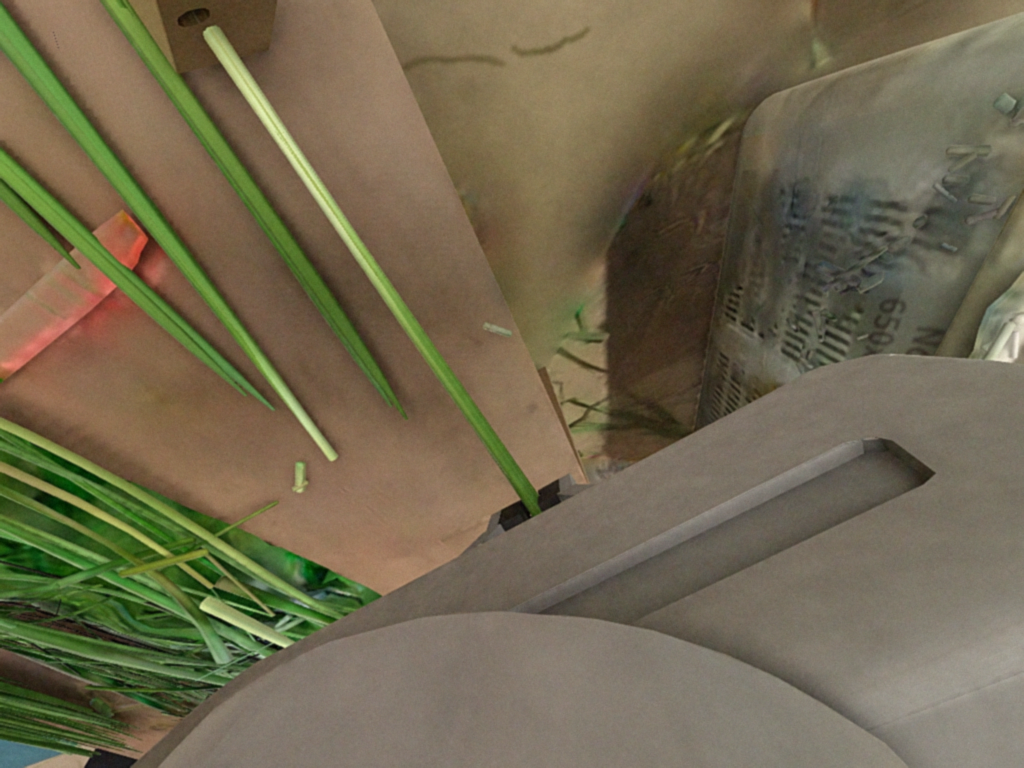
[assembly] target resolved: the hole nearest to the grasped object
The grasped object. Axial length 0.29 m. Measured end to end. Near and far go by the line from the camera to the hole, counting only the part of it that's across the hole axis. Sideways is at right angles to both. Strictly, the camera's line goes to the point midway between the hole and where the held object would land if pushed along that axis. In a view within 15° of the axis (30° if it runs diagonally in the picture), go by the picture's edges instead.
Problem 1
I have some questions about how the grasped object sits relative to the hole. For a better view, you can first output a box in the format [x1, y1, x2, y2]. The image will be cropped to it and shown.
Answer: [80, 0, 300, 220]
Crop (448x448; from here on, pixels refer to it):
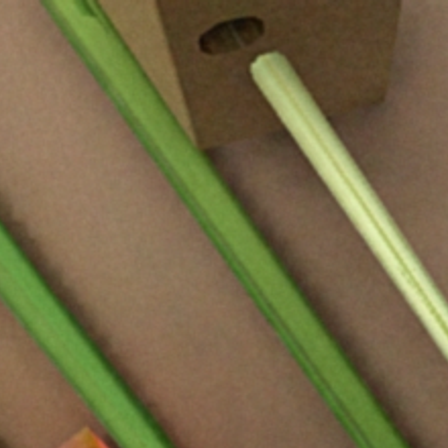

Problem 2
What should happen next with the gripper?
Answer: Swing the grasped object's rear end 3.9° left and 13.7° away from the camera, pivoting on its leading end. Shift the grasped object 1.8 mm left. Then slide it straight in.

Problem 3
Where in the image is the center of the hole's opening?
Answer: [232, 36]

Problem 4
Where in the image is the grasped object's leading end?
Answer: [262, 58]

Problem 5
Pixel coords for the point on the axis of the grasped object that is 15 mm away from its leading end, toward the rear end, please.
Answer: [348, 184]

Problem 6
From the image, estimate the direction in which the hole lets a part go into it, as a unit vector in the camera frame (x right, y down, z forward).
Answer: [-0.35, -0.78, -0.51]

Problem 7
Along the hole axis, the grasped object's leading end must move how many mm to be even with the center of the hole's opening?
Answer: 2.8 mm

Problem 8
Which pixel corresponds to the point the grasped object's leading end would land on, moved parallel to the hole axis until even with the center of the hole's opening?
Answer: [245, 30]
